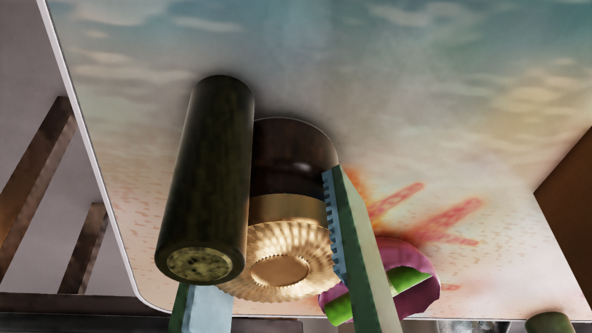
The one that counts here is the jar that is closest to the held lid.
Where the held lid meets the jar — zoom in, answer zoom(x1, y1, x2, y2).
zoom(150, 83, 400, 333)
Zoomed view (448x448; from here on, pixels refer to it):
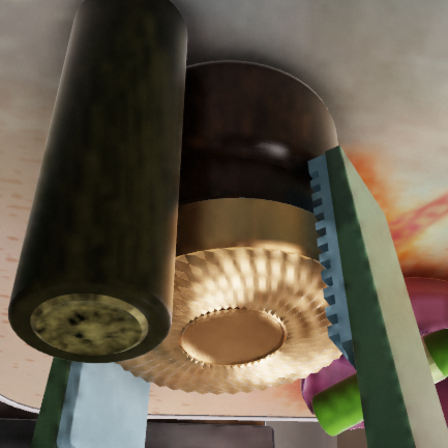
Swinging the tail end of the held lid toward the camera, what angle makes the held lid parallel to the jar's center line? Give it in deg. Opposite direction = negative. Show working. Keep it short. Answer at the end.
Leading end at (229, 281)
10 mm back along its center line: (232, 321)
If it were straight, that would be at (229, 322)
The difference has a component of 0.5 px toward the camera
At about 2.59 px/mm, that's 0.5 / 2.59 = 0.2 mm
Its tail end leans asin(0.2 / 10) = 1° that way, so its leading end points away from the camera
=> -1
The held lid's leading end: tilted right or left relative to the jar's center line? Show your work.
Leading end at (229, 281)
10 mm back along its center line: (232, 321)
If it were straight, that would be at (229, 322)
The difference has a component of 2.2 px right
At about 4.86 px/mm, that's 2.2 / 4.86 = 0.5 mm
Its tail end leans asin(0.5 / 10) = 3° that way, so its leading end points left
=> left
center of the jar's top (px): (229, 264)
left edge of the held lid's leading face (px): (100, 287)
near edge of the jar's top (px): (229, 194)
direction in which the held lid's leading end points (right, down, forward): [-0.08, -0.70, 0.71]
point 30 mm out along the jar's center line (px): (229, 392)
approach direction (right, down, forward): [-0.03, -0.72, 0.69]
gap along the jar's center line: 4.7 mm
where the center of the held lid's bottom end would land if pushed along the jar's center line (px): (229, 263)
